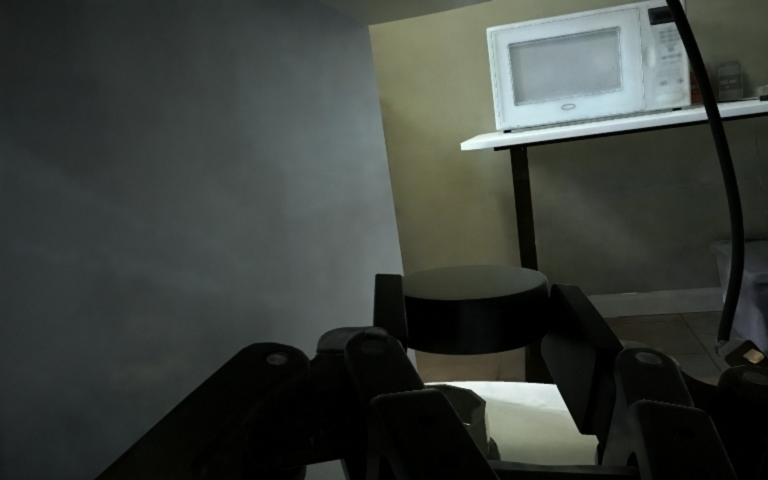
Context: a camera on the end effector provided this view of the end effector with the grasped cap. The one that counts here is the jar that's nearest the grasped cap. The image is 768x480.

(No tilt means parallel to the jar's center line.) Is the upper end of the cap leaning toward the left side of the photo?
No

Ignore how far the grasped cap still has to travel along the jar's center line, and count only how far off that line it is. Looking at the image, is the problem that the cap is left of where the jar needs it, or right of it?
It's right of it.

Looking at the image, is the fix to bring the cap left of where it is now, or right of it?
The fix is to bring it left.

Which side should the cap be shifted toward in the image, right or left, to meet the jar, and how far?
Left, 16.7 mm
